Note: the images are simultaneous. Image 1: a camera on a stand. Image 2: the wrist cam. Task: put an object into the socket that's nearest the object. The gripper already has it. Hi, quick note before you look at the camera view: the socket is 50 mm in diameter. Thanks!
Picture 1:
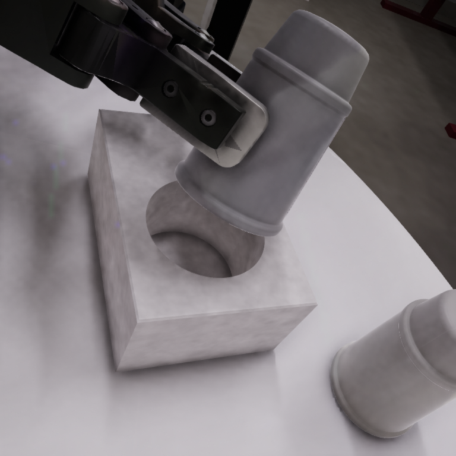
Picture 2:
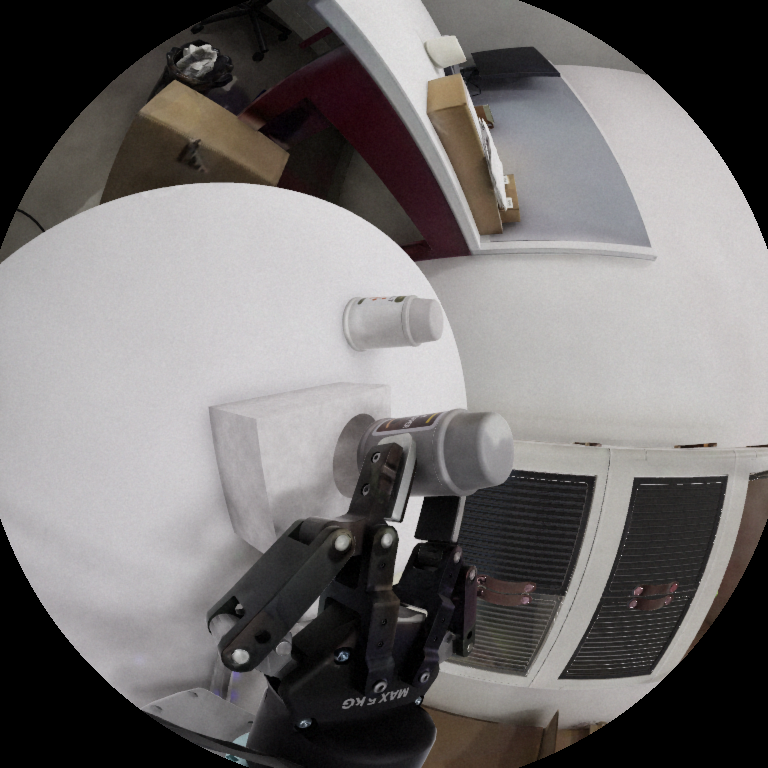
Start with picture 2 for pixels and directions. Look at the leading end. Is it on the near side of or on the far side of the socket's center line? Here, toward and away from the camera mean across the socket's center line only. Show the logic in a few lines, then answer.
Picture 2: leading end at (389, 458), socket at (360, 456)
Picture 1: leading end at (226, 202), socket at (207, 224)
Let g be the gap along the axis, d the offset away from picture 2's camera, and s the offset downward in picture 2
s ≈ -2.3 mm
In picture 2 it looks 16.0 mm out along the axis: 0.85 g + 0.53 d = 16.0
In picture 1 it looks 10.8 mm out along the axis: 0.68 g - 0.72 d - 0.12 s = 10.8
Solving: g = 17.6 mm, d = 2.0 mm
Answer: far side

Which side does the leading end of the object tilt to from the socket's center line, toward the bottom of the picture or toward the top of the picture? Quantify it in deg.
down, 8°

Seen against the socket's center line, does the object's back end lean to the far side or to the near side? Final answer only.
near side
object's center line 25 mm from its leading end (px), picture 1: (261, 144)
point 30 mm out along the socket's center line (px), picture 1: (233, 173)
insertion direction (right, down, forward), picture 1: [-0.34, 0.61, 0.72]
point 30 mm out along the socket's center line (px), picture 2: (407, 466)
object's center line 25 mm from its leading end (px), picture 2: (422, 456)
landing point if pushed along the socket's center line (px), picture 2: (362, 452)
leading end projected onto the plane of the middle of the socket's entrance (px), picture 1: (212, 230)

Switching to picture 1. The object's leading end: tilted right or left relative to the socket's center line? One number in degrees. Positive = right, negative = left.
-3

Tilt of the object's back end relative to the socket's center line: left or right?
right
